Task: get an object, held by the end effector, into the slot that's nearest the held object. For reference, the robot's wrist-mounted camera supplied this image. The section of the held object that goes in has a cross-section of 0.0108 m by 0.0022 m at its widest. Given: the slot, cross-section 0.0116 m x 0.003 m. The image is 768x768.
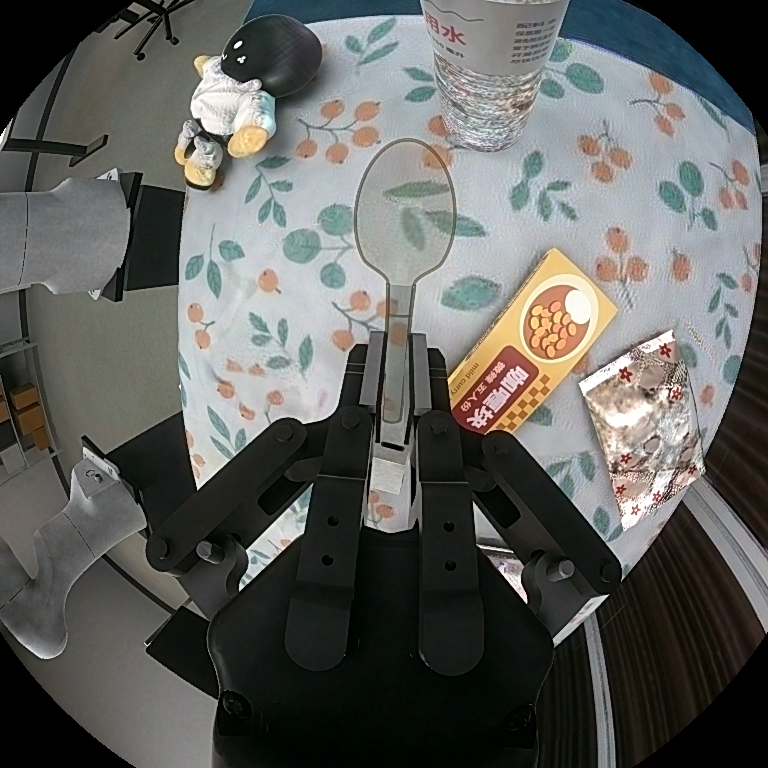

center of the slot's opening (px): (392,446)
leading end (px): (391,423)
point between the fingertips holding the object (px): (396,361)
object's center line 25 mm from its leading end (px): (393,395)
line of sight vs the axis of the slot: 28°
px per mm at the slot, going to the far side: 1.5
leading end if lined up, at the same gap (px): (394,426)
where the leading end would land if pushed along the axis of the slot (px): (389,443)
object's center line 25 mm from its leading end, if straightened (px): (393,394)
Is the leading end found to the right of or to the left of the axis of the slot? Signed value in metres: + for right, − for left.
-0.002
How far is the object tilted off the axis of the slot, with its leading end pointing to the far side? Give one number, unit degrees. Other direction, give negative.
+1
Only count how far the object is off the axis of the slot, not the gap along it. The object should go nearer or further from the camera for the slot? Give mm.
Nearer, 2 mm.
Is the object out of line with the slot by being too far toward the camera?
No
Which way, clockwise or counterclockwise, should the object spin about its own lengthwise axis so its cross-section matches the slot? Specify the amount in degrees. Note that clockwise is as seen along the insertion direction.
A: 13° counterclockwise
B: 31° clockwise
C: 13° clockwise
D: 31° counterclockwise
C
